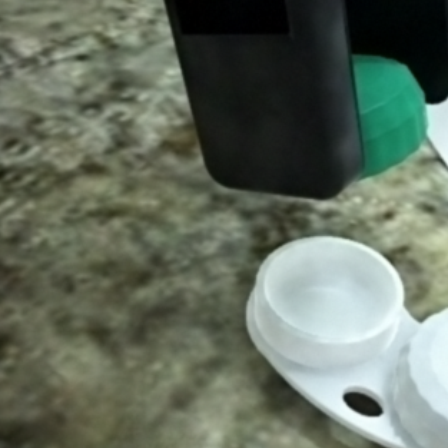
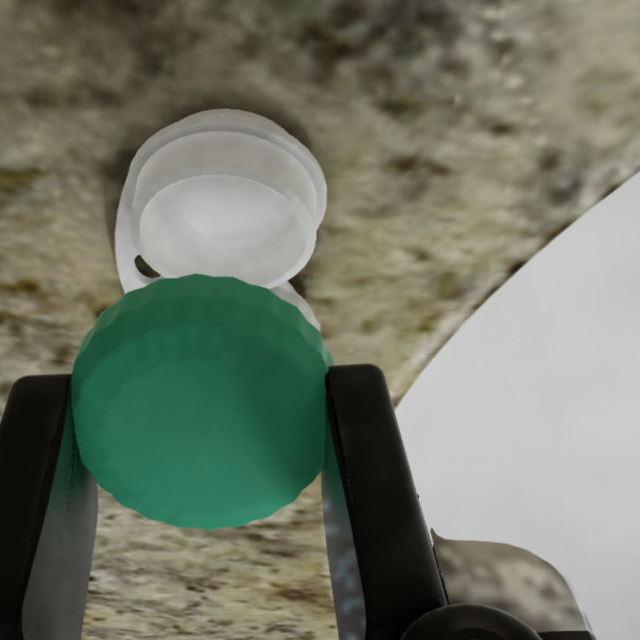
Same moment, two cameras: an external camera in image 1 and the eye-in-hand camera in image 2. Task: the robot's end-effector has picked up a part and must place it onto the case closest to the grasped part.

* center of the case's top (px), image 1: [331, 286]
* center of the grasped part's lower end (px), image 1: [328, 144]
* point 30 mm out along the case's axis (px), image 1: [349, 151]
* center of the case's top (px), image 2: [222, 236]
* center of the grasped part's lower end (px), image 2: [206, 389]
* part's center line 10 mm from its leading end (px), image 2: [199, 440]
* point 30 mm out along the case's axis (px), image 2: [205, 413]
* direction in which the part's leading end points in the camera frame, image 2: [0.02, -0.50, 0.87]
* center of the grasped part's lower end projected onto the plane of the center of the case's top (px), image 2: [223, 217]
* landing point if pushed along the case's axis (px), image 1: [313, 275]
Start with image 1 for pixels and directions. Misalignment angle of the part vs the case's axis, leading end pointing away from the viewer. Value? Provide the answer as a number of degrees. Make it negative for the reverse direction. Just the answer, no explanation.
-12
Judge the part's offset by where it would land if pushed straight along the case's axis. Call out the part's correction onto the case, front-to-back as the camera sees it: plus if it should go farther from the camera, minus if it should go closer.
-2.1 mm
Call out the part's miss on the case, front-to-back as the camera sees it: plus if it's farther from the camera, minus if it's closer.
+2.1 mm
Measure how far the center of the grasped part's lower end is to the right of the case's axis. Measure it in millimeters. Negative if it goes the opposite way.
-3.5
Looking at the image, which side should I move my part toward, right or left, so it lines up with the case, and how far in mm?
Right, 3.5 mm
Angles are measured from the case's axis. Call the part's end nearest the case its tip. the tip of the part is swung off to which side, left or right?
right
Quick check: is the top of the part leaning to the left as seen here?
Yes.
